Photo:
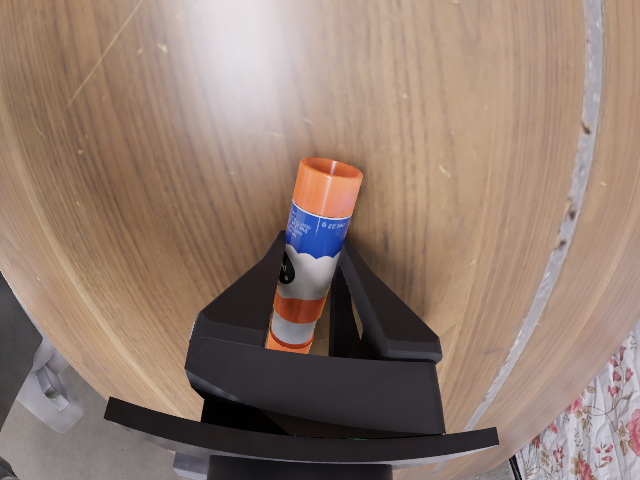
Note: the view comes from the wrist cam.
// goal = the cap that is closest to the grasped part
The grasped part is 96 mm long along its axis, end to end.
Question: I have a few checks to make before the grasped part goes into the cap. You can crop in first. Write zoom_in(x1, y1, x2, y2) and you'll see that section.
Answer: zoom_in(150, 180, 400, 430)
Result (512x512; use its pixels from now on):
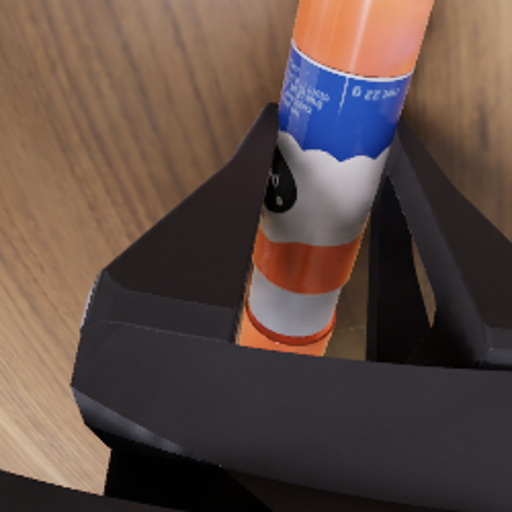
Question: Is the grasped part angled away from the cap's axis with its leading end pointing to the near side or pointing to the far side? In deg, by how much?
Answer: near side, 2.5 deg
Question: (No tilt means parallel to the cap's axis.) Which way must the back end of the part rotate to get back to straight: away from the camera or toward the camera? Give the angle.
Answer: Toward the camera, 2.5°
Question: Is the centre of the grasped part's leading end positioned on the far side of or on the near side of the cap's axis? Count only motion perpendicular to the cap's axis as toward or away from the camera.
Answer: near side
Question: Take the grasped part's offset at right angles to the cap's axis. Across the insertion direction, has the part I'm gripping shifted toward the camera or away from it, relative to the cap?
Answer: It has shifted toward the camera.
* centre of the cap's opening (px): [291, 309]
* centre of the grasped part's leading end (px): [291, 304]
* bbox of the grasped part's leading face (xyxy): [248, 274, 332, 336]
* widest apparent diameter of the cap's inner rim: 86 px
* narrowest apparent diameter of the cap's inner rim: 64 px
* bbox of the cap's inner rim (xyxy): [248, 277, 332, 343]
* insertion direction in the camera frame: [-0.23, 0.82, 0.52]
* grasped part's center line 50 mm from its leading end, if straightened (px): [327, 165]
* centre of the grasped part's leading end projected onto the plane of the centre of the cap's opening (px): [287, 319]
